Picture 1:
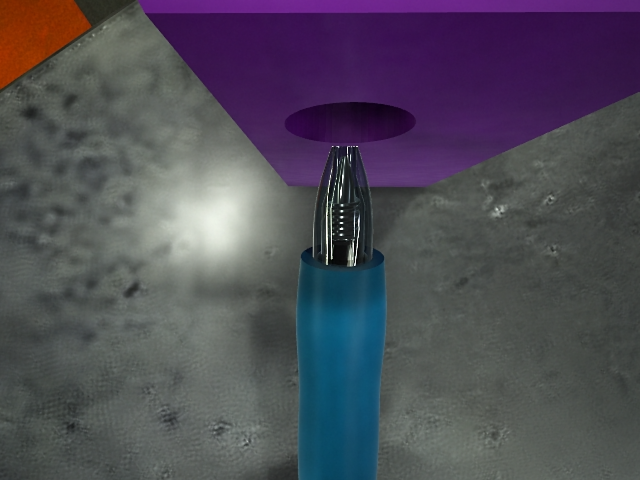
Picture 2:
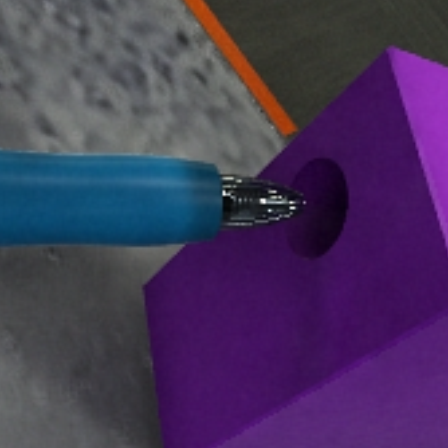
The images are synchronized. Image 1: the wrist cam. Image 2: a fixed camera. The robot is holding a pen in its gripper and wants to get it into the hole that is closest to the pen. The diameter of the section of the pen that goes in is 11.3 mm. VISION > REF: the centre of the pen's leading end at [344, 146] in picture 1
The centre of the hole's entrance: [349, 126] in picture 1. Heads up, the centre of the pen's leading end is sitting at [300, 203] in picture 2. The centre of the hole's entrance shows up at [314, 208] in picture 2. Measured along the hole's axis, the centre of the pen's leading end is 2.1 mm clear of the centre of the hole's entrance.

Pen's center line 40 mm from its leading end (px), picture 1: [339, 441]
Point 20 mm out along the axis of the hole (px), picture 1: [347, 315]
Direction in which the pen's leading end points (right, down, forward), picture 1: [0.00, -0.96, -0.29]
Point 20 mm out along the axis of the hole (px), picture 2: [181, 181]
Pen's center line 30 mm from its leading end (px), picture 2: [65, 199]
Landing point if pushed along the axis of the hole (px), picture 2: [313, 206]
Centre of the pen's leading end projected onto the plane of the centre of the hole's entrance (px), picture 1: [344, 126]
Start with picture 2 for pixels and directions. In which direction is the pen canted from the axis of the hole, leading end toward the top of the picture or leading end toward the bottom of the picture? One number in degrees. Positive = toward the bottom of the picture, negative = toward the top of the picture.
-9.7
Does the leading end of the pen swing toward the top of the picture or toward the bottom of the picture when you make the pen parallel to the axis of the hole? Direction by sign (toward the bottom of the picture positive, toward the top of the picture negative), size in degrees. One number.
9.7
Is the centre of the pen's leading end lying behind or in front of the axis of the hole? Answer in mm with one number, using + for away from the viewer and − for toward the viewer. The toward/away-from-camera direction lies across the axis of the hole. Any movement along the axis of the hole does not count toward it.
0
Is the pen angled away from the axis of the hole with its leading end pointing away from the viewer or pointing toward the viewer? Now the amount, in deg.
Toward, 12.4°
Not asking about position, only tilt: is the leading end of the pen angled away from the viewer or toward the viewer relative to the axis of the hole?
Toward
